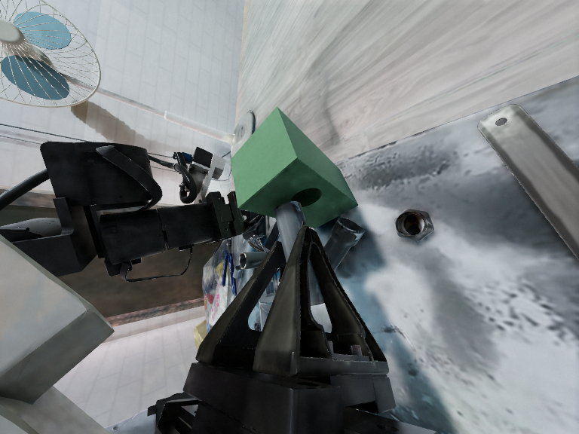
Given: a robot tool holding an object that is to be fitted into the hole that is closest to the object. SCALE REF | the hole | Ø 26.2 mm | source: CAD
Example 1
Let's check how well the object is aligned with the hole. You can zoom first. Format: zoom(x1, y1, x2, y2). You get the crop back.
zoom(210, 160, 360, 310)
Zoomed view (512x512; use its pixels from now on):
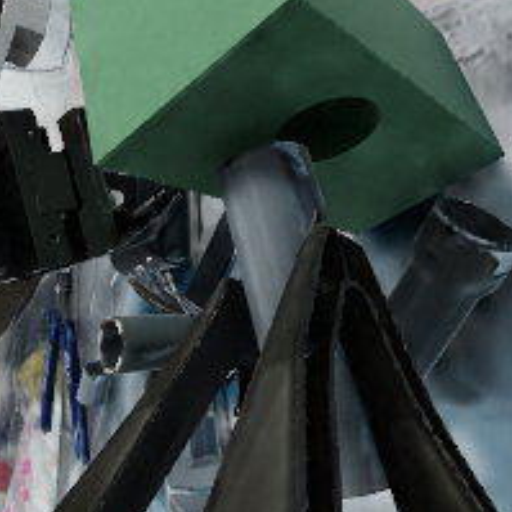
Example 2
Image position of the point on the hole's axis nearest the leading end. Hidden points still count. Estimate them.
(330, 141)
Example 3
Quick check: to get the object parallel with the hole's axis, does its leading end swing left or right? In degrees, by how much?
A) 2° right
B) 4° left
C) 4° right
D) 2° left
D
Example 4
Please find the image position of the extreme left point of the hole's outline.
(273, 150)
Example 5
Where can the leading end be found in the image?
(261, 161)
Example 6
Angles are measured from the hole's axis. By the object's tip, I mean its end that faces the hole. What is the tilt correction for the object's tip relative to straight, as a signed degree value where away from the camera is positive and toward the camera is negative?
+7°
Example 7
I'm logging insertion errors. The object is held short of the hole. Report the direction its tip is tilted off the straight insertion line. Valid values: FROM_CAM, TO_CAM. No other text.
TO_CAM
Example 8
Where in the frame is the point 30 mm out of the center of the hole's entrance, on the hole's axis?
(369, 247)
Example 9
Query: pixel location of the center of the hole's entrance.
(326, 132)
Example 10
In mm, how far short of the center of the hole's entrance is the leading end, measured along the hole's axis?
3 mm
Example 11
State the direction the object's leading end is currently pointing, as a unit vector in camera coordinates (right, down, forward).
[-0.25, -0.91, 0.33]
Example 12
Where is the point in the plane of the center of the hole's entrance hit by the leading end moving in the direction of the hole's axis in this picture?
(258, 151)
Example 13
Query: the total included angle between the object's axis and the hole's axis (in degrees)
7°
